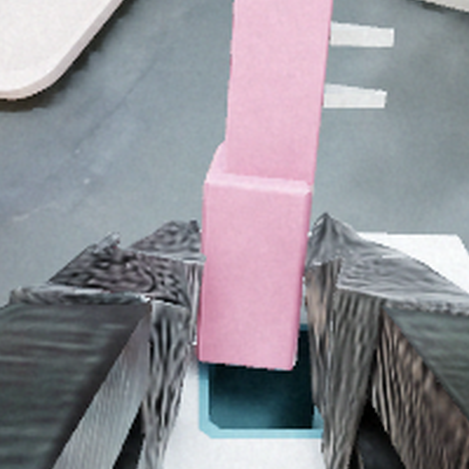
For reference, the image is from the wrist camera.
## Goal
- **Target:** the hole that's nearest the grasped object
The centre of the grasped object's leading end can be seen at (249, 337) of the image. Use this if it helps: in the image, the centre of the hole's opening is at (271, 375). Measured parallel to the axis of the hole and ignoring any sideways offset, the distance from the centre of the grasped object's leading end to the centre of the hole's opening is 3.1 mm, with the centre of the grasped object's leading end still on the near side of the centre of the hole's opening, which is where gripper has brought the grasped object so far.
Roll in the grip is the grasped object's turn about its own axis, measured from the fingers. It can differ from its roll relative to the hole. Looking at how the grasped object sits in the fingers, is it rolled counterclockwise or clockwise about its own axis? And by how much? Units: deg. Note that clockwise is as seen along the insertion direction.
clockwise, 5.1 degrees
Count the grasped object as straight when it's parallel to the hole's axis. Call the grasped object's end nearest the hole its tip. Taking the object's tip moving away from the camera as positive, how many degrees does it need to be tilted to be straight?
5.4°
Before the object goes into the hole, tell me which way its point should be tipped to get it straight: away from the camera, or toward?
Away
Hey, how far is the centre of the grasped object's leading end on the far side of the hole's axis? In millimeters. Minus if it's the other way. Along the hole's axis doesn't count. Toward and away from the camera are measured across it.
3
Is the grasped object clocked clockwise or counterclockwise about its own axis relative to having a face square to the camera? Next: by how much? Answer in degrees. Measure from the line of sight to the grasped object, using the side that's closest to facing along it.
clockwise, 2.7 degrees
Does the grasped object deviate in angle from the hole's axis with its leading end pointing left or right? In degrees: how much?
right, 0.6 degrees
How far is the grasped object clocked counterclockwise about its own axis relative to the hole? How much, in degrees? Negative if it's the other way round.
-9.0
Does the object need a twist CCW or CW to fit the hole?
It needs a 9.0° twist CCW.
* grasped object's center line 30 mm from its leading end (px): (267, 111)
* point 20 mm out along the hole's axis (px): (286, 239)
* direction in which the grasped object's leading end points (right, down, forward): [-0.07, 0.93, 0.35]
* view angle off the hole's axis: 48.5 degrees
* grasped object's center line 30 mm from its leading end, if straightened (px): (268, 120)
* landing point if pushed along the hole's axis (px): (247, 356)
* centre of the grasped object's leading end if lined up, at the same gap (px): (273, 356)
